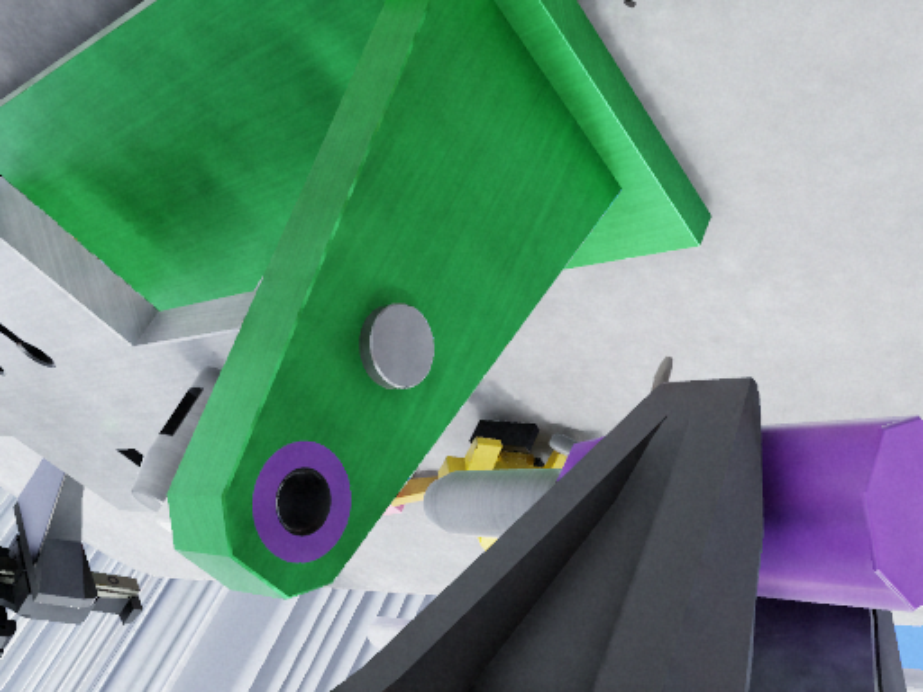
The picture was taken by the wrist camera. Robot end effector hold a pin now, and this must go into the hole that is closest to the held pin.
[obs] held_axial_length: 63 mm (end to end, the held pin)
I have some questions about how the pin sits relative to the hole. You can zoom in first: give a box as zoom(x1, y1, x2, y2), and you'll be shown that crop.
zoom(180, 272, 600, 692)
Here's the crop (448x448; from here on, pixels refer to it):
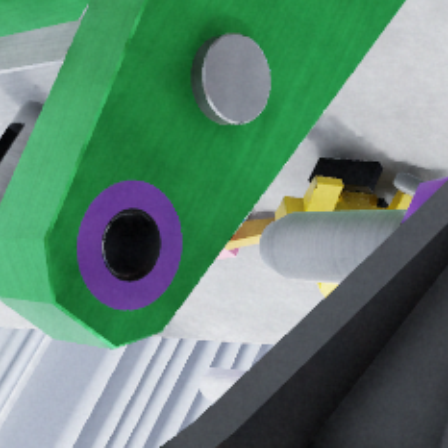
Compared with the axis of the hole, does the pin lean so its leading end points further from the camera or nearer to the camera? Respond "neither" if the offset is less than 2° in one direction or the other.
Further
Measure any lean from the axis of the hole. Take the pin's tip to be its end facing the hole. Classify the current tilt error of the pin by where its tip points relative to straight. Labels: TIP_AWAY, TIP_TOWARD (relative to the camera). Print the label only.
TIP_AWAY
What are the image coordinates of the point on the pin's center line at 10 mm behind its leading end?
[329, 246]
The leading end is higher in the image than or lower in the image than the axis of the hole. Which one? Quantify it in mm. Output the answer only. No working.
0 mm
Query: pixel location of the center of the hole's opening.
[131, 245]
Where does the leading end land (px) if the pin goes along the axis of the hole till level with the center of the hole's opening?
[134, 242]
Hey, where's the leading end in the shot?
[277, 246]
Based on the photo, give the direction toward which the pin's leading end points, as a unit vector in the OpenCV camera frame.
[-0.60, 0.12, 0.79]
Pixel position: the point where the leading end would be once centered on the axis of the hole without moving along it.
[274, 248]
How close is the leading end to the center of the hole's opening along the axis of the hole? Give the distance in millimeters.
29 mm
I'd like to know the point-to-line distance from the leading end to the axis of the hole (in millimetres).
1
